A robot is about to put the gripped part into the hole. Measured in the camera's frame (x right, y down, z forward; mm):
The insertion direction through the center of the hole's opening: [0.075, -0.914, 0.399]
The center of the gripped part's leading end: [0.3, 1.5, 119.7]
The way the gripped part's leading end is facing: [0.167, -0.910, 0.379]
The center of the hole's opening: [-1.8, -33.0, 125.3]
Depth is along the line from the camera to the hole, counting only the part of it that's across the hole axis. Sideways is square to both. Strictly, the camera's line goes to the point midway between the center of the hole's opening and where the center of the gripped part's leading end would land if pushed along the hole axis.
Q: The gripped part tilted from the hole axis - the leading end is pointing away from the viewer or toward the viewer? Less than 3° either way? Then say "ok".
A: ok

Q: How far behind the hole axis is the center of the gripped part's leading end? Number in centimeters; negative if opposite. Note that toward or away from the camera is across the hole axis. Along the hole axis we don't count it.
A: 0.84

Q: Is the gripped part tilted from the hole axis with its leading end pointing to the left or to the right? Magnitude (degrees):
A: 5.3° right

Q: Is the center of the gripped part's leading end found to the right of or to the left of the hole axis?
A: right
